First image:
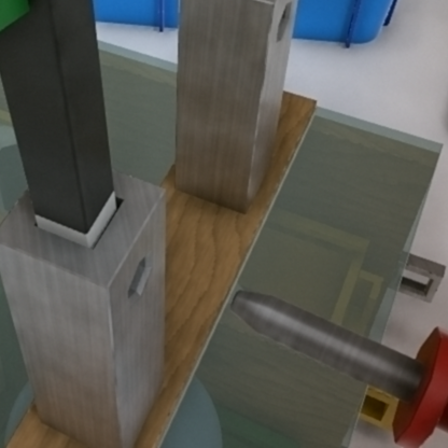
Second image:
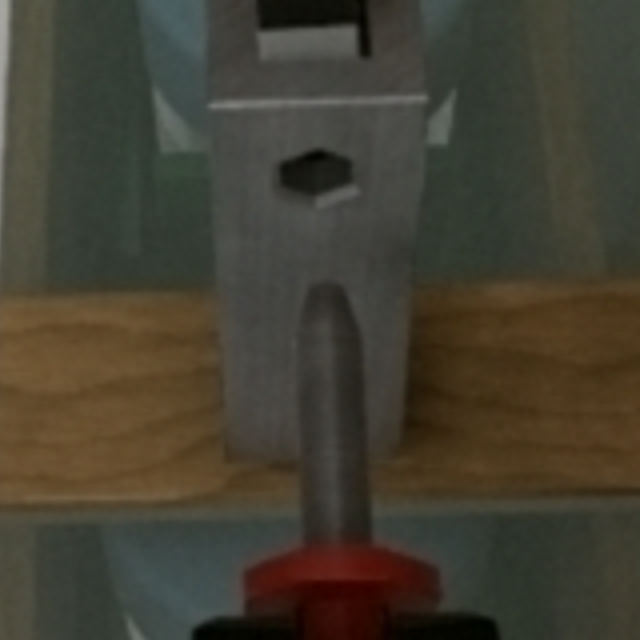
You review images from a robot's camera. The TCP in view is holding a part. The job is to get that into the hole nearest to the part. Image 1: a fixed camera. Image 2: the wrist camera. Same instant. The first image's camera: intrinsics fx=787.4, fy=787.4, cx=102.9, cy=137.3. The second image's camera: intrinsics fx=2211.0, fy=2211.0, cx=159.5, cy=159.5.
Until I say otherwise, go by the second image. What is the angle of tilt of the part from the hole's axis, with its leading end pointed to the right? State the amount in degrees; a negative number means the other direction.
0

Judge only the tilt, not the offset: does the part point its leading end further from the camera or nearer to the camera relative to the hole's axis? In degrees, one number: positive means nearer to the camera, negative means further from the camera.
+5

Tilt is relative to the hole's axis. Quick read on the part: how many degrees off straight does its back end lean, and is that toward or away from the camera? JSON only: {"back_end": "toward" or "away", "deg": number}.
{"back_end": "away", "deg": 5}

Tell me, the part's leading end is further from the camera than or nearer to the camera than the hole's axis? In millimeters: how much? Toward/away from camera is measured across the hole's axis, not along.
5.0 mm nearer

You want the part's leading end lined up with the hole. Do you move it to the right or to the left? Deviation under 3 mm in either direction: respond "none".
none
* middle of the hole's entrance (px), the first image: [139, 279]
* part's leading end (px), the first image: [233, 299]
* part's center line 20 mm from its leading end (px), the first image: [365, 360]
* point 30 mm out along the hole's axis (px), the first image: [324, 355]
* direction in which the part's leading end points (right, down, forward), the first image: [-0.89, -0.37, 0.28]
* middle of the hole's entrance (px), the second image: [316, 178]
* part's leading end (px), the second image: [325, 288]
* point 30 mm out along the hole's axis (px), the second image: [332, 461]
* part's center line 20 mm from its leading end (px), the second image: [335, 500]
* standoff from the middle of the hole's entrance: 15.5 mm
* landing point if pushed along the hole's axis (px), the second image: [317, 147]
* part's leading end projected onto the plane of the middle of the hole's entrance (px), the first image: [139, 261]
